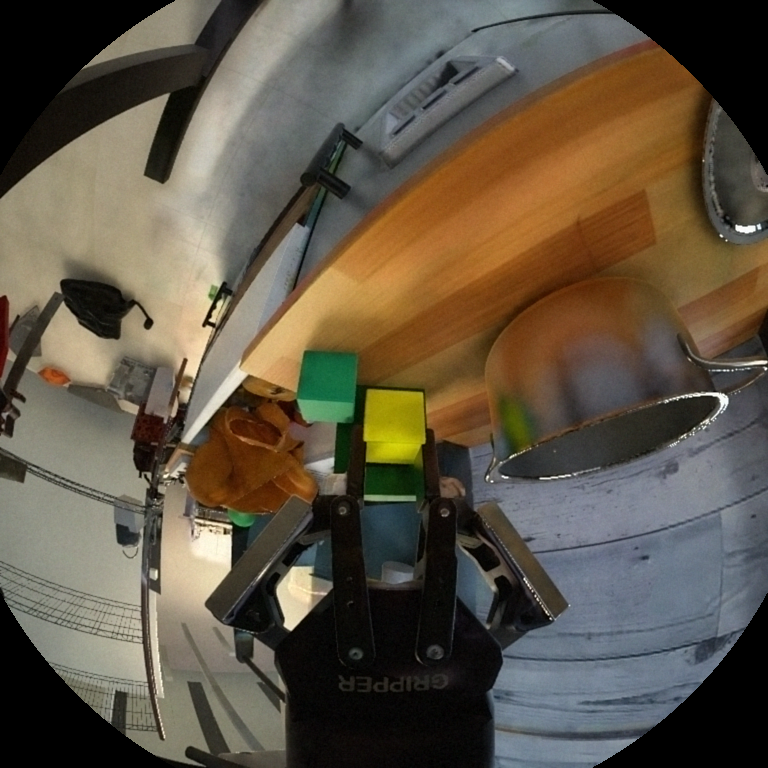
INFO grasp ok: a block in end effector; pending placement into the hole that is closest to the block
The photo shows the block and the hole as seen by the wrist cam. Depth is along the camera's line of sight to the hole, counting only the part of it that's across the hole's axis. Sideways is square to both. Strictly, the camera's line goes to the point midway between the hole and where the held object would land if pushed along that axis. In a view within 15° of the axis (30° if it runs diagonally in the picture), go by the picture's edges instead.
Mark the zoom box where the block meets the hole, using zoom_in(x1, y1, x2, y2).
zoom_in(340, 390, 460, 510)
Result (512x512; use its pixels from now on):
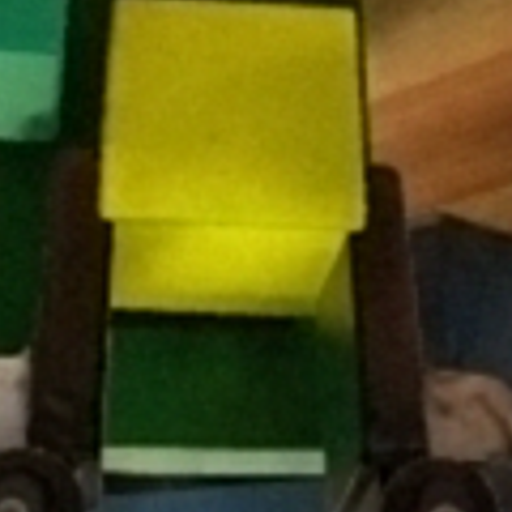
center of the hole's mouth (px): (207, 222)
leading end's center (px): (211, 211)
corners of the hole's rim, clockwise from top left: (100, 114), (313, 125), (319, 332), (93, 325)
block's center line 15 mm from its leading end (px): (222, 161)
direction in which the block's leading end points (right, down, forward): [-0.07, 0.57, 0.82]
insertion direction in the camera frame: [-0.12, 0.48, 0.87]
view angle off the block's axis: 25°
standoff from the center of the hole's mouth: 7 mm
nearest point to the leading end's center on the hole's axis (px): (214, 207)
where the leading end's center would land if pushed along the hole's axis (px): (205, 226)
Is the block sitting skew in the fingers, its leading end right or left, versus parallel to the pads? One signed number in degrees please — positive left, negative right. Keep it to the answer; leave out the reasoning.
0
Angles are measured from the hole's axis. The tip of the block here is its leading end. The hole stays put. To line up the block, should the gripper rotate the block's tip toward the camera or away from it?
Rotate the tip 4° away from the camera.
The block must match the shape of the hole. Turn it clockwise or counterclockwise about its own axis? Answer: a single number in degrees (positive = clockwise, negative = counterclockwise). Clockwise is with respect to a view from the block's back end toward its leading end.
-2
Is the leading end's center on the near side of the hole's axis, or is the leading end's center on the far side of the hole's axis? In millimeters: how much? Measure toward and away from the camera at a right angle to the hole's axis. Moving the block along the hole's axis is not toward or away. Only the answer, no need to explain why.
1 mm to the near side
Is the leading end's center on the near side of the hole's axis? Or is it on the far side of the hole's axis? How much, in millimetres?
1 mm to the near side
